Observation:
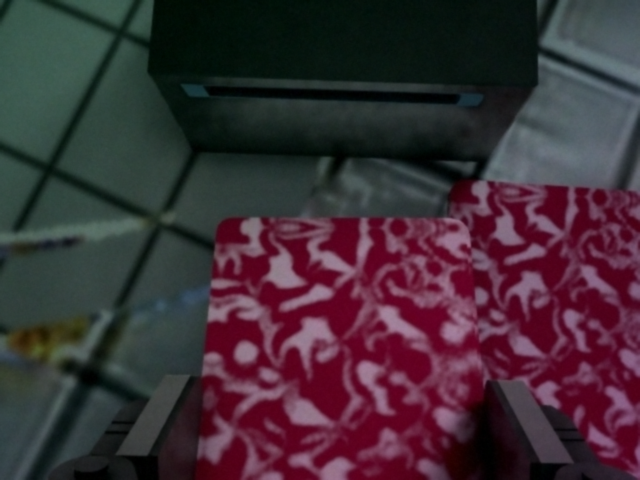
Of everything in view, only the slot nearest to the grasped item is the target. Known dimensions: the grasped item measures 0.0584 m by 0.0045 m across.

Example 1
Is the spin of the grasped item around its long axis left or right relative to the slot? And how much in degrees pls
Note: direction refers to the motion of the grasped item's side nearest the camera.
Left, 1 degree
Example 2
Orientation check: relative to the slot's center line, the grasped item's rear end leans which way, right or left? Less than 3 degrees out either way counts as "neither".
neither
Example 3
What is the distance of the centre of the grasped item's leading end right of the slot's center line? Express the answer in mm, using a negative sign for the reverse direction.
3.8
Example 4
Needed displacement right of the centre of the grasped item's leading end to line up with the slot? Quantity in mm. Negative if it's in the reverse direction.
-3.8
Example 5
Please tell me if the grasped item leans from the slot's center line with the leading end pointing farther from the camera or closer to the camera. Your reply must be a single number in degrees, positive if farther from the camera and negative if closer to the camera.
19
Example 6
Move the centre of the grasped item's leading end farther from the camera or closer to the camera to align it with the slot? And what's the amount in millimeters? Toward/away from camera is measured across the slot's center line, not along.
Closer, 5.6 mm
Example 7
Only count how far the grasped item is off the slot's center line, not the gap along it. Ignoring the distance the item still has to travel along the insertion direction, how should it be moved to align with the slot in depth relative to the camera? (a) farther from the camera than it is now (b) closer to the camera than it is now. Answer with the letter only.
b
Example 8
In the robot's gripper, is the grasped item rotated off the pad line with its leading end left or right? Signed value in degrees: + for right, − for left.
0
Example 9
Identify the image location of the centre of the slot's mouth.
x=331, y=95
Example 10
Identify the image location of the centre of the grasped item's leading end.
x=343, y=222
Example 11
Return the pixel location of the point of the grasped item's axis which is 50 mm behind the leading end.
x=341, y=432
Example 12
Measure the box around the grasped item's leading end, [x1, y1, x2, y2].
[222, 216, 462, 228]
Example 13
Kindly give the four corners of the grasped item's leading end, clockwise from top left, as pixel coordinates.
x=222, y=216, x=462, y=217, x=459, y=228, x=224, y=226
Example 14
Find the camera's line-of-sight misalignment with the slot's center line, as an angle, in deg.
68 degrees
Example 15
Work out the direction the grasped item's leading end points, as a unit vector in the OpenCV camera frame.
[0.02, -0.86, 0.51]
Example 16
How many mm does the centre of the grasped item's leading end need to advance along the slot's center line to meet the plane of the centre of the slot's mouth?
29.3 mm
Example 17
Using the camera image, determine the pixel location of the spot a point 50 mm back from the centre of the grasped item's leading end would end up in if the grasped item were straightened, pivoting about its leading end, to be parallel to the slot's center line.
x=334, y=441
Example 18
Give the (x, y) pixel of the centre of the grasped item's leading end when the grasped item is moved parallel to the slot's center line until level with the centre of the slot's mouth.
x=347, y=104
